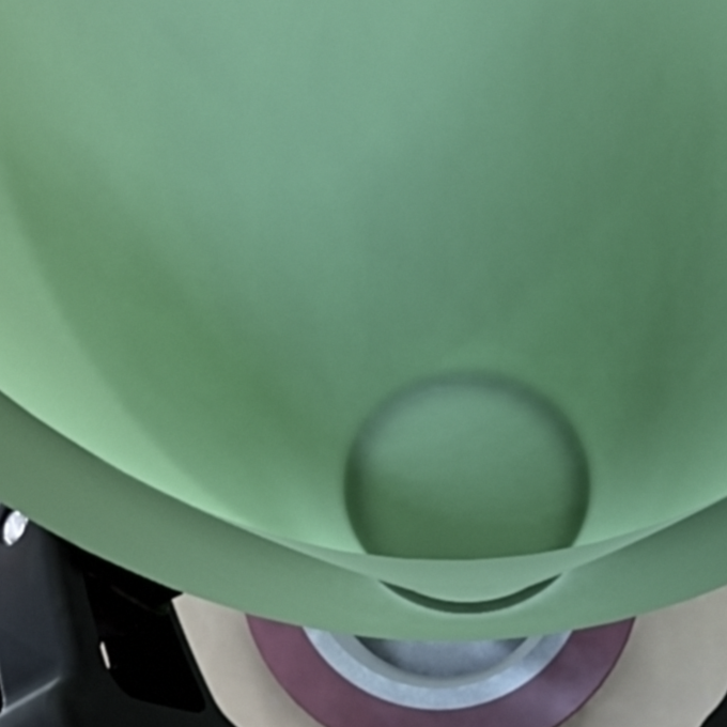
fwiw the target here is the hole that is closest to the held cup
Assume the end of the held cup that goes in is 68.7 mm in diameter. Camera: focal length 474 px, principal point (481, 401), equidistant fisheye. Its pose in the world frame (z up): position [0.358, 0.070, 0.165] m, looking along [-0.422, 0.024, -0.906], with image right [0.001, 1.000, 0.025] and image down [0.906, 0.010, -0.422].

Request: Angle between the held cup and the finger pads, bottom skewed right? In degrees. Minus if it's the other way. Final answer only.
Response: 0
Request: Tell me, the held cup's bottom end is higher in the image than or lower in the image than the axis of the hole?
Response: higher
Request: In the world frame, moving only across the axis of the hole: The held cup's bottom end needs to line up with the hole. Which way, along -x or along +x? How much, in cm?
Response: +x, 1.71 cm
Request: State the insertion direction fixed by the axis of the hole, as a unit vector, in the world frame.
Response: [0.00, 0.00, -1.00]
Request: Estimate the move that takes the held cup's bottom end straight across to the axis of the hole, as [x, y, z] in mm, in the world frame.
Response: [17.1, -8.6, 0.0]
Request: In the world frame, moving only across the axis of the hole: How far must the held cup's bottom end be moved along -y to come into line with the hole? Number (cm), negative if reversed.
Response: 0.86
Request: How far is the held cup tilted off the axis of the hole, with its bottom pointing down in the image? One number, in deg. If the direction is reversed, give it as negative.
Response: 4
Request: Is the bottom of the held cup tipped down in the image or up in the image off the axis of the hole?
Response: down
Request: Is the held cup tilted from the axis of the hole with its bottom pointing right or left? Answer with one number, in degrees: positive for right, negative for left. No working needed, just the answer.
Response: 1
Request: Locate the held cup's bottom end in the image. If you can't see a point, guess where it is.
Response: (466, 486)
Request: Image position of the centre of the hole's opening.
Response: (435, 556)
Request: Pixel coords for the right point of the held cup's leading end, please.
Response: (590, 485)
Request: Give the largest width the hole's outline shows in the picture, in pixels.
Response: 262 px
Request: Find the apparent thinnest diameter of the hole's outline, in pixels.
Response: 255 px
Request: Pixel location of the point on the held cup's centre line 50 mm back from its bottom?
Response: (463, 386)
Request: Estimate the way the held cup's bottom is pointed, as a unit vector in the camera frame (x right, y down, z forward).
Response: [-0.02, 0.49, 0.87]
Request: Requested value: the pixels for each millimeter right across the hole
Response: 3.7
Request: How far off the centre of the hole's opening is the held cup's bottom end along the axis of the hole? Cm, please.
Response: Hard to tell when looking along the axis: about 0.40 to 1.80 cm. A side view would help.
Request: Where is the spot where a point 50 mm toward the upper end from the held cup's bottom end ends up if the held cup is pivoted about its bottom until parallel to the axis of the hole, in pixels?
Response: (466, 405)
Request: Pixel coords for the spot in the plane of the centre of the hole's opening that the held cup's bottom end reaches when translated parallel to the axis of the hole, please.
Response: (467, 496)
